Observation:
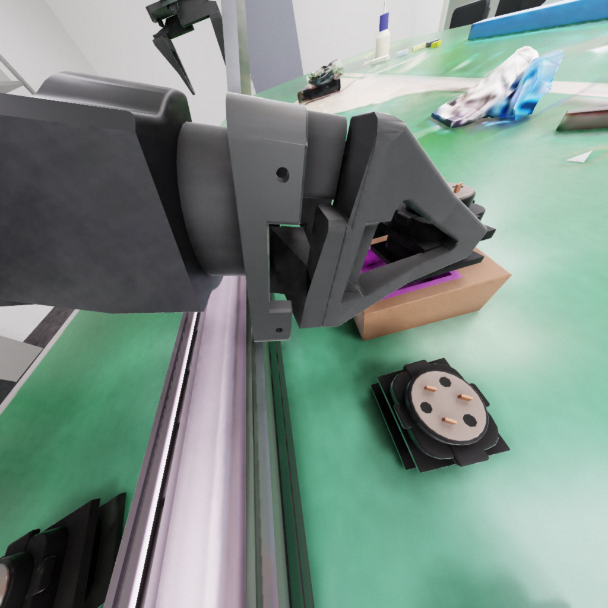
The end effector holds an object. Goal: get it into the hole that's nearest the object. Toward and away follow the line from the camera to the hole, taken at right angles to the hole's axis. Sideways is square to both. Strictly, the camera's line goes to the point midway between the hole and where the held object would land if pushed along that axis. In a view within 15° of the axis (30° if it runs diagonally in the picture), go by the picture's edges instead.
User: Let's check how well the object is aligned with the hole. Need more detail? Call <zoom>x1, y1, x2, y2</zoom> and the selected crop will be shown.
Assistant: <zoom>290, 110, 580, 400</zoom>
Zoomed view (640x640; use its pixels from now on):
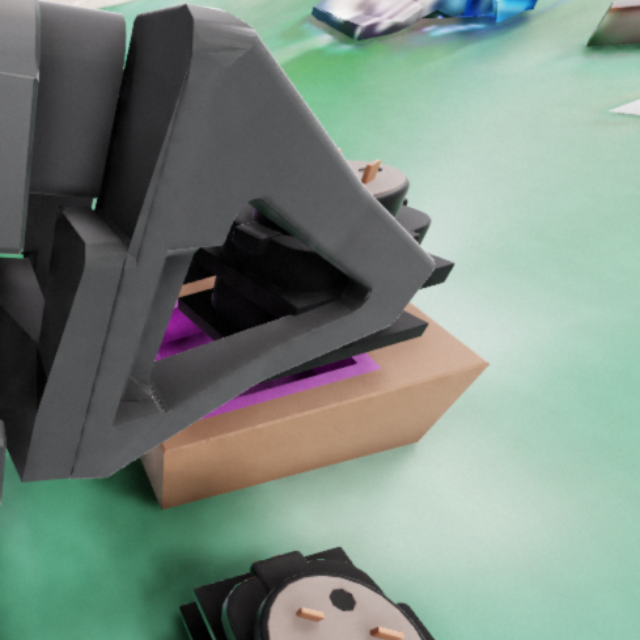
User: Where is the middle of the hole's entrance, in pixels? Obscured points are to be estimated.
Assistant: [235, 338]
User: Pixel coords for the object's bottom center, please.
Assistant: [285, 320]
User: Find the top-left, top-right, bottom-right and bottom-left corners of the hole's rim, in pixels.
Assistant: [139, 318], [272, 277], [358, 363], [190, 411]
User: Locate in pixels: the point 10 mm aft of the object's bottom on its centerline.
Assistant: [296, 287]
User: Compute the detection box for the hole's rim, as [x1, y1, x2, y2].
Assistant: [139, 277, 358, 411]
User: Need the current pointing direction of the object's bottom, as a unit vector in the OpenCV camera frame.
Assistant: [0.15, 0.70, 0.70]
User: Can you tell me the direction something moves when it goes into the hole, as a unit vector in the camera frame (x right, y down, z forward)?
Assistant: [0.23, 0.58, 0.78]
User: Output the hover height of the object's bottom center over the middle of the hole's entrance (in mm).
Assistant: 9.4 mm
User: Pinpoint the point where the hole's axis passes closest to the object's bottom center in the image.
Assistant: [240, 314]
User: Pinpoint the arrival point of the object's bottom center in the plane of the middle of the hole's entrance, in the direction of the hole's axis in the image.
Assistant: [277, 345]
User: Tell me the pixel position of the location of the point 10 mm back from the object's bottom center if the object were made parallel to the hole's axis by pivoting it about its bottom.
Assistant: [295, 291]
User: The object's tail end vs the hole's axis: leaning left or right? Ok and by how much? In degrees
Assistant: Right, 0.4°
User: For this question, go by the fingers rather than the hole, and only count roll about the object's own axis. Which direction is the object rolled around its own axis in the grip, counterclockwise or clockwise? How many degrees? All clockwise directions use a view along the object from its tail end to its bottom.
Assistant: Counterclockwise, 6.1°
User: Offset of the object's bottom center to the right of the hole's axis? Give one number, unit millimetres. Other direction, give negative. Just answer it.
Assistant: 11.7
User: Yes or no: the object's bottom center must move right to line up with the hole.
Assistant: No
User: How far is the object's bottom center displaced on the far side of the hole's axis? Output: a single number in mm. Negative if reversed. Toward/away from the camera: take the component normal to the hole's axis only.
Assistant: -0.7
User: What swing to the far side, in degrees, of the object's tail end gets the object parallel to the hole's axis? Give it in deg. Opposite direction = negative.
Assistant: -9.7
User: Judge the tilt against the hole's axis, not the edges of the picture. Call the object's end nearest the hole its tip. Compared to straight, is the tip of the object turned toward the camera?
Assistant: Yes
